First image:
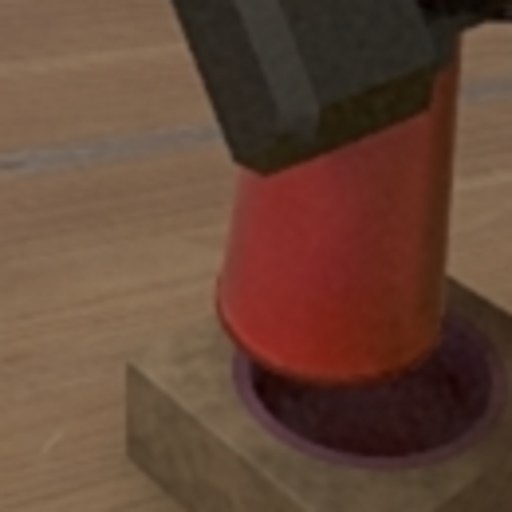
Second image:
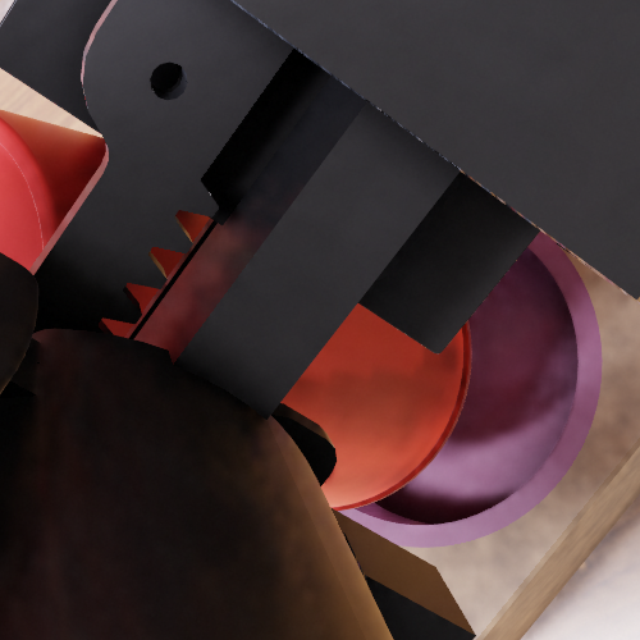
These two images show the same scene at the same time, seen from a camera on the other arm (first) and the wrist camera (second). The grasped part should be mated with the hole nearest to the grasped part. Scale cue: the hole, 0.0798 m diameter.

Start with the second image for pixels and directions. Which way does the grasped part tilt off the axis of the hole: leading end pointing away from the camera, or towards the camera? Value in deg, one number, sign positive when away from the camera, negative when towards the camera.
3

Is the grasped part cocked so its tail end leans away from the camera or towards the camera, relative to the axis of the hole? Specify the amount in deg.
3° towards

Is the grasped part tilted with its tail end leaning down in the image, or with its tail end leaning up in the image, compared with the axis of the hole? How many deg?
3° down

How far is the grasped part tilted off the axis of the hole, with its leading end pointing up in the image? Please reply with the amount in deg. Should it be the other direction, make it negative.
3

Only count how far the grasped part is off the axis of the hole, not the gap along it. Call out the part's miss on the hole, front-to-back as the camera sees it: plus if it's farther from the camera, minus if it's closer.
+14 mm

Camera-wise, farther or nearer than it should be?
Farther
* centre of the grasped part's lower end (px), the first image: (330, 303)
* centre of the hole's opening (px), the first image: (370, 369)
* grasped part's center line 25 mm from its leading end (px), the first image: (337, 242)
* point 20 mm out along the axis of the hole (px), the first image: (375, 319)
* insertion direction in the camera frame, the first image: [-0.06, 0.91, 0.41]
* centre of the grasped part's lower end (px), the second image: (320, 355)
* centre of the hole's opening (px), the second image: (415, 364)
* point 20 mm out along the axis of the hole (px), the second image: (384, 354)
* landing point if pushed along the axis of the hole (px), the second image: (360, 367)
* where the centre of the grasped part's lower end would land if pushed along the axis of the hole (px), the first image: (325, 363)
